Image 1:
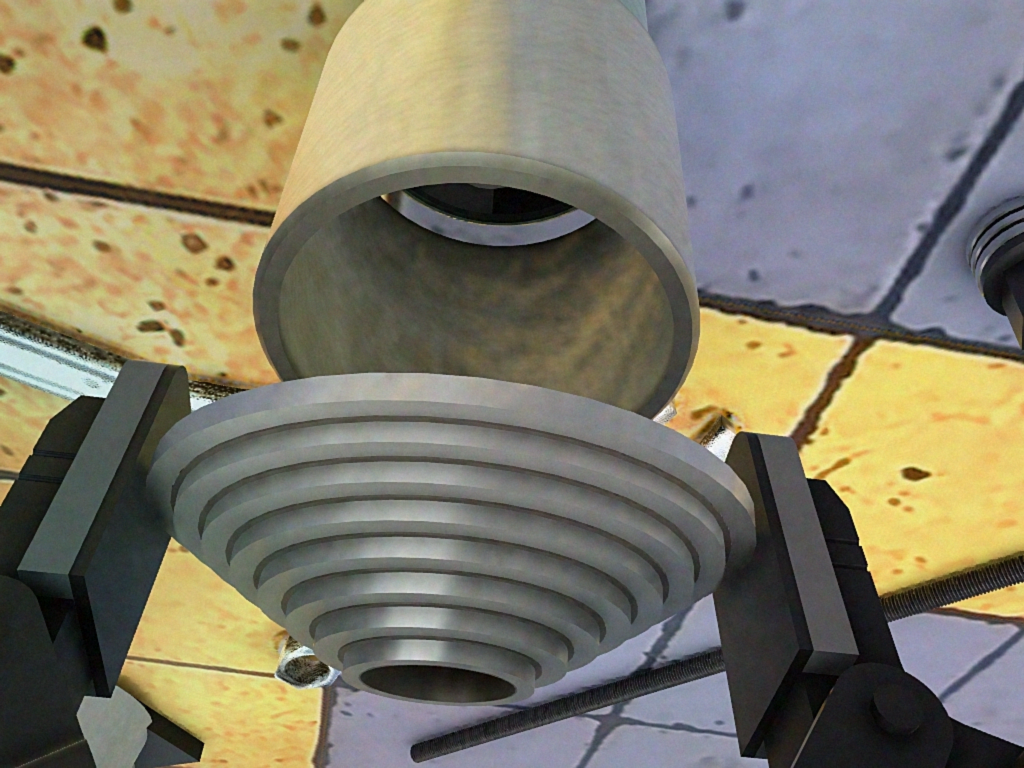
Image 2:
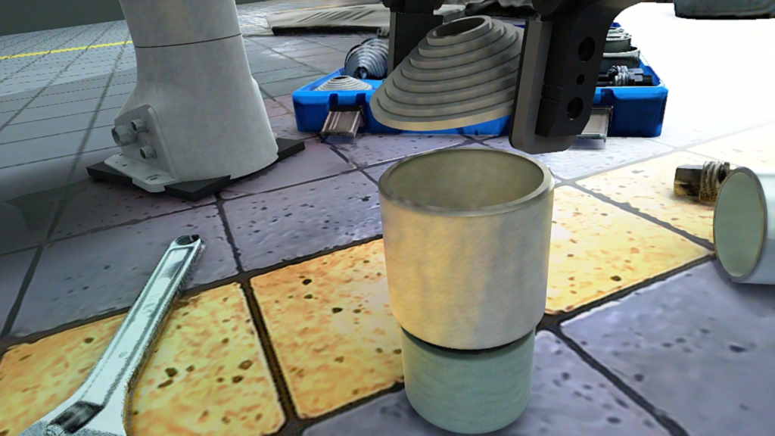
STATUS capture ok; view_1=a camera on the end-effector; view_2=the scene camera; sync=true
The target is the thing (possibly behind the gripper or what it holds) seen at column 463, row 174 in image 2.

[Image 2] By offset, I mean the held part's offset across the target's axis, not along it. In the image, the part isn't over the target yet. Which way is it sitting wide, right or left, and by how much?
Right, 2 mm
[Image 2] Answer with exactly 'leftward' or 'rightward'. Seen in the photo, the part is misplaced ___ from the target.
rightward
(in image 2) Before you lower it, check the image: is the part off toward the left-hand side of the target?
No
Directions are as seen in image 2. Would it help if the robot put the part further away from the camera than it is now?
No
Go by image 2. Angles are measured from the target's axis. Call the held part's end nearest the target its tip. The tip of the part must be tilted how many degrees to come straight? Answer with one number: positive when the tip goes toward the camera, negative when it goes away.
+8°
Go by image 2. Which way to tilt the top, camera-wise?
Away from the camera.
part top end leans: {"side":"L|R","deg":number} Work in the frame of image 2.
{"side":"L","deg":10}
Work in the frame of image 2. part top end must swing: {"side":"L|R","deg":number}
{"side":"R","deg":10}
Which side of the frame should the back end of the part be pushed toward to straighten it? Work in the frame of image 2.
Right
